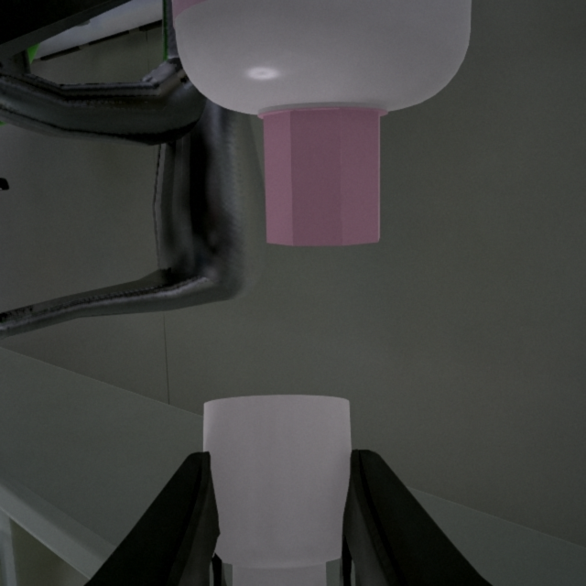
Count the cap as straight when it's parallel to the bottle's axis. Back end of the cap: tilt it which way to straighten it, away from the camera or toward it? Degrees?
Away from the camera, 25.8°
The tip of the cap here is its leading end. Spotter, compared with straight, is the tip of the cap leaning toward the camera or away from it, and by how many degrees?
Away from the camera, 25.8°
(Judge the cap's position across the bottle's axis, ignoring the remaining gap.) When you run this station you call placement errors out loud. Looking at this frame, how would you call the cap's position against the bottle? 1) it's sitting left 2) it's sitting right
1
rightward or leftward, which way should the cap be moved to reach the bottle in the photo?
rightward
